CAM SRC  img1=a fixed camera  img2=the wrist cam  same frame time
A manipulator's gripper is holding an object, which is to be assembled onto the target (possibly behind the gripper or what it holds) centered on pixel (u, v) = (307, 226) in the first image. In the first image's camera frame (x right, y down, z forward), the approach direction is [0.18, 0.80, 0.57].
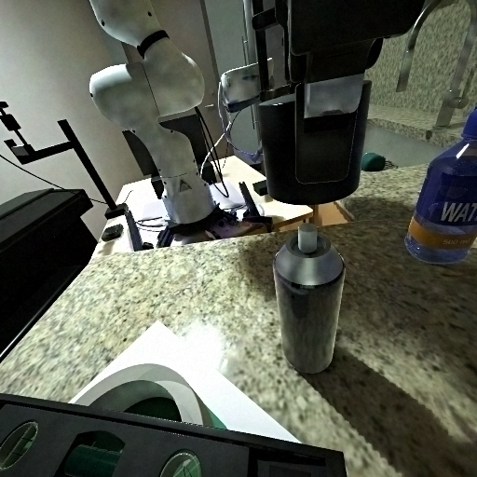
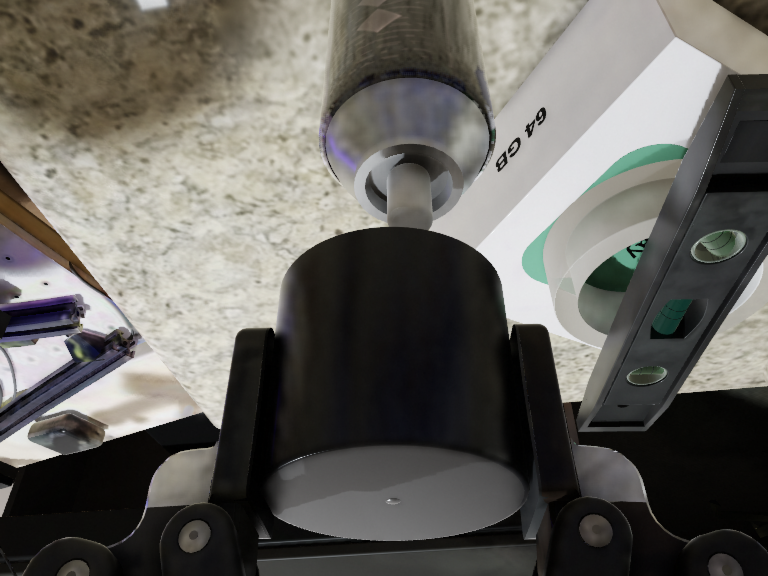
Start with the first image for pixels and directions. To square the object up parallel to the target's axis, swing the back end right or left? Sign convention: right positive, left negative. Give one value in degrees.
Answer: 0.8

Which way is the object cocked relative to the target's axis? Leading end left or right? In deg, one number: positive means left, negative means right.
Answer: -0.8

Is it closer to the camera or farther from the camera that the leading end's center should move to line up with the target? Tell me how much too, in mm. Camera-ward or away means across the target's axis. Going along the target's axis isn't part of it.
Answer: 5.3 mm closer

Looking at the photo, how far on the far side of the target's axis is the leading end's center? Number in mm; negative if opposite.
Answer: 5.3

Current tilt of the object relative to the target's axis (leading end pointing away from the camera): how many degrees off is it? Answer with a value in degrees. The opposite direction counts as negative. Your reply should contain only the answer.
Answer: -0.2
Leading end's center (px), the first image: (310, 185)
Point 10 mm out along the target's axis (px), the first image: (307, 213)
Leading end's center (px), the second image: (391, 301)
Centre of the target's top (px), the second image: (410, 224)
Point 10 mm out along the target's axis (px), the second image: (411, 252)
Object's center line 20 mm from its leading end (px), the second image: (391, 376)
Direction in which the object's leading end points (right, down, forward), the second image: [0.00, -0.79, 0.61]
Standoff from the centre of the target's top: 26.7 mm
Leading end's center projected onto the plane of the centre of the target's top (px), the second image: (390, 219)
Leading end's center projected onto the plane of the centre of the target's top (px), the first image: (309, 222)
